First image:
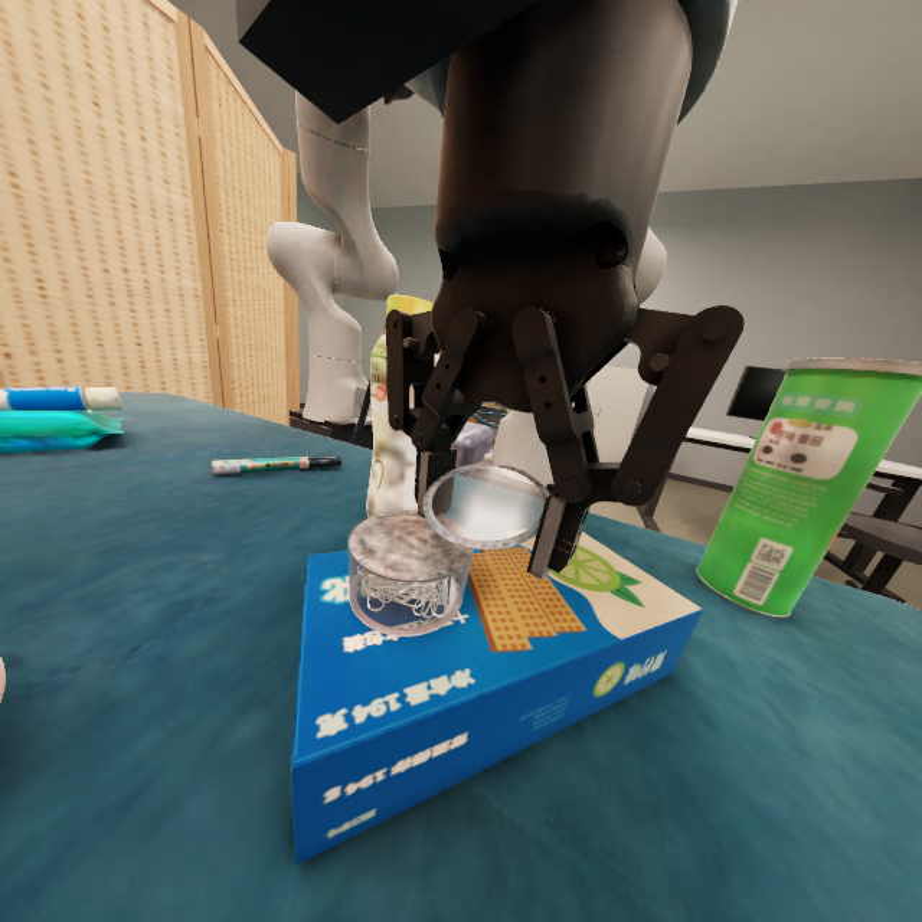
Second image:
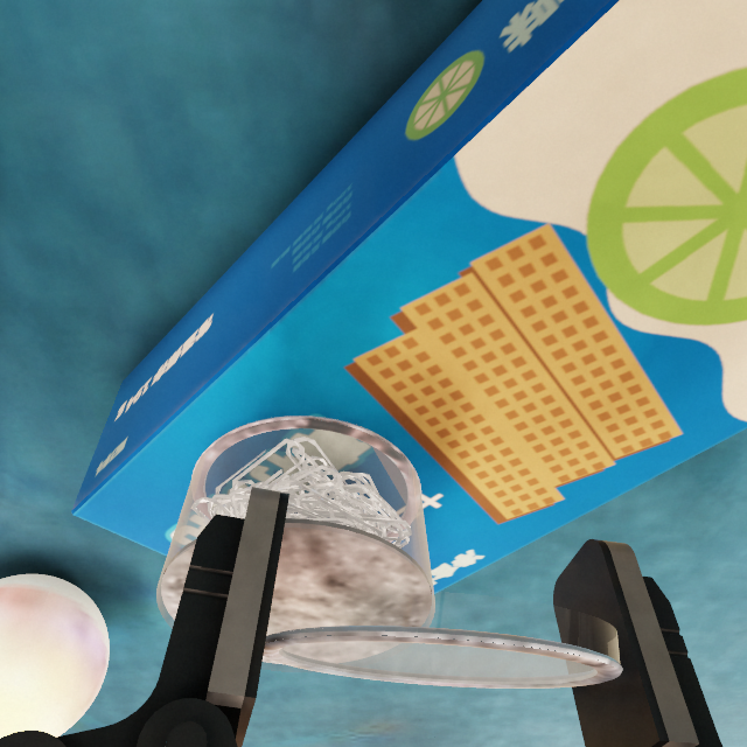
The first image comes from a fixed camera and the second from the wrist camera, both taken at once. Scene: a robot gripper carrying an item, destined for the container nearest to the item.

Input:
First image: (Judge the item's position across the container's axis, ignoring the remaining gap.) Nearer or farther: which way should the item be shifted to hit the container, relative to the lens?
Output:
Nearer

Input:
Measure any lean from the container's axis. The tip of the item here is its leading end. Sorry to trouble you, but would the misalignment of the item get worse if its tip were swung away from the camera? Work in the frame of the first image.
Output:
Yes

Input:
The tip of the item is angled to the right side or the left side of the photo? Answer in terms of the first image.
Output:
It is angled to the right side.

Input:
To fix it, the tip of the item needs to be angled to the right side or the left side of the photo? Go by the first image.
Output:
It needs to be angled to the left side.

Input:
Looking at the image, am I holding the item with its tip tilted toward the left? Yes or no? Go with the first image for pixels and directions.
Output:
No

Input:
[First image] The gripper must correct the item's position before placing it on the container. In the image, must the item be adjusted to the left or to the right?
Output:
To the left

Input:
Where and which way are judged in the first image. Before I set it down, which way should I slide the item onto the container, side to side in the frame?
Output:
Left

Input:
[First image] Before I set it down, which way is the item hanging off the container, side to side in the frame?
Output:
Right
